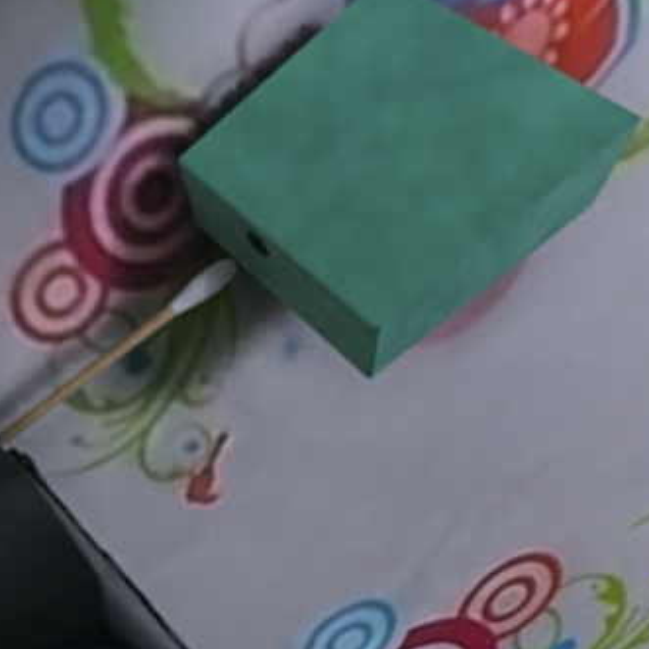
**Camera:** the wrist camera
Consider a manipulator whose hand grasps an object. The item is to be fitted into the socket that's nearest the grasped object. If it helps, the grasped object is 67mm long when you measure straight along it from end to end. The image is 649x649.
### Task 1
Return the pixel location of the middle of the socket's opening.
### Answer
[257, 243]

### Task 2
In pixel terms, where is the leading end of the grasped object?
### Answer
[235, 262]

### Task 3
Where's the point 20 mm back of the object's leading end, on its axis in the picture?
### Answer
[133, 339]

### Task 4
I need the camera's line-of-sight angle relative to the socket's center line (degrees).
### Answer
74

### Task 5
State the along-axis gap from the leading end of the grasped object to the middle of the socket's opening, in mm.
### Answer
3

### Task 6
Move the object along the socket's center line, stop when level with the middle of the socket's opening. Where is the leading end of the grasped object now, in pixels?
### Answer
[249, 250]

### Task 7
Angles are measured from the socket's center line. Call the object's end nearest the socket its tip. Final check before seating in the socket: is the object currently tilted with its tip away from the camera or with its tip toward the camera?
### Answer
It is tilted with its tip 4° toward the camera.

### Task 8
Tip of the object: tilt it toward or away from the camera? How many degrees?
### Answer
Away, 4°

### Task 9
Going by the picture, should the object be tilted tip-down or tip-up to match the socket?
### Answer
tip-up

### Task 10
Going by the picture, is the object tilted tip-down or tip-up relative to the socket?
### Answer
tip-down

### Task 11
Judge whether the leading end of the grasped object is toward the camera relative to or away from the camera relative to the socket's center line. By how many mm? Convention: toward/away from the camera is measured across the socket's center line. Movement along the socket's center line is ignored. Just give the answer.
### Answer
6 mm away

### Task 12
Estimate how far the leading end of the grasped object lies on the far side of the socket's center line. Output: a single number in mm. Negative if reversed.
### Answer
+6

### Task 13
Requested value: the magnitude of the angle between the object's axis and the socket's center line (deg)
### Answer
5
